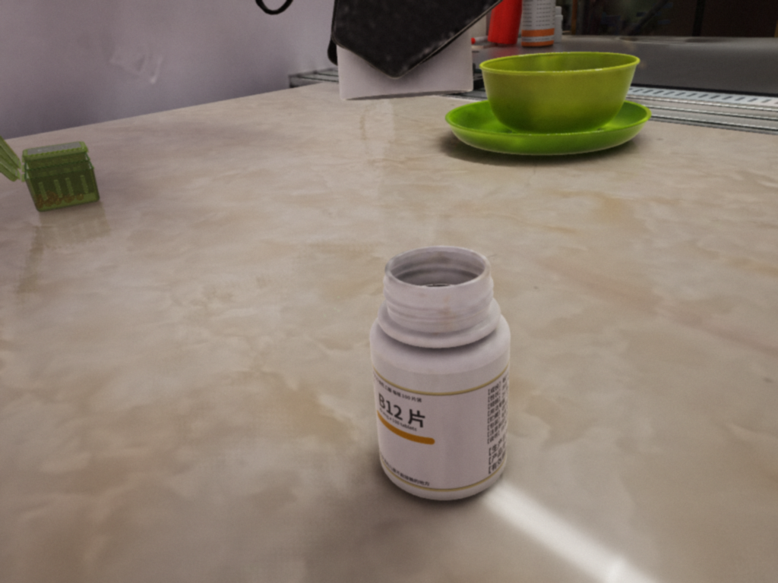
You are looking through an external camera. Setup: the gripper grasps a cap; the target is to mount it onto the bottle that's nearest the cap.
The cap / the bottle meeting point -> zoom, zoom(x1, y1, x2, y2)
zoom(230, 10, 540, 320)
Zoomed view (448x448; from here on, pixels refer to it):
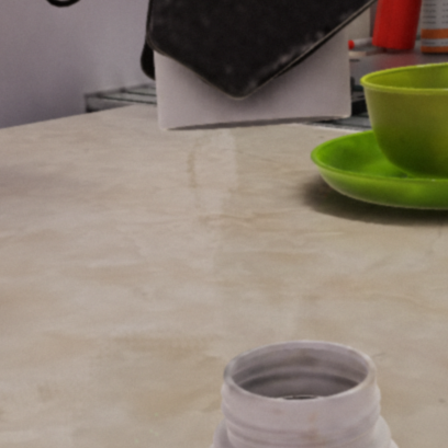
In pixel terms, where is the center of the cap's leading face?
[254, 123]
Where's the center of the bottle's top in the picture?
[299, 368]
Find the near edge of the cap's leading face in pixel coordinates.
[252, 119]
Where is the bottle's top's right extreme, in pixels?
[377, 365]
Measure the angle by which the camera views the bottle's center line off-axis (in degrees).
66°
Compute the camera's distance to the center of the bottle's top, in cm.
14.4 cm
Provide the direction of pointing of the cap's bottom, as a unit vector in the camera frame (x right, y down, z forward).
[0.07, 0.96, 0.27]
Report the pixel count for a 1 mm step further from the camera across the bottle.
2.6
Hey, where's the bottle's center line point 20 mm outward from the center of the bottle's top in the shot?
[295, 246]
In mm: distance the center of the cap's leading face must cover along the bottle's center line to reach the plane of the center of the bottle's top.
36.9 mm
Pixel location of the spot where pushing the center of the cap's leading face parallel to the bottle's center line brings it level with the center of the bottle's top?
[265, 349]
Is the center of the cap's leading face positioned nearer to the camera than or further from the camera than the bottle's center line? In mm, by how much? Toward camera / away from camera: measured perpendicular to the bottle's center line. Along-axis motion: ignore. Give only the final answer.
further, 8.2 mm
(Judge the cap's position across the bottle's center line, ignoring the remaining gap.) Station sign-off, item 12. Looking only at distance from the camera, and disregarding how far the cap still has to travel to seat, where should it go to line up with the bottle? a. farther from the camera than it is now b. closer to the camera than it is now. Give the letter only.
b
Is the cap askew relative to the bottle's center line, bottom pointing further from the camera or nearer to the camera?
nearer
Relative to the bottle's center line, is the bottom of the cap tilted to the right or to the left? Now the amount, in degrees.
right, 1°
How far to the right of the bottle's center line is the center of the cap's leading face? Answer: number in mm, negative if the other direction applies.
-5.4
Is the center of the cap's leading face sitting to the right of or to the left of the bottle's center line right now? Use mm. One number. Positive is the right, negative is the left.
-5.4
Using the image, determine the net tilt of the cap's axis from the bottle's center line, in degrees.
11°
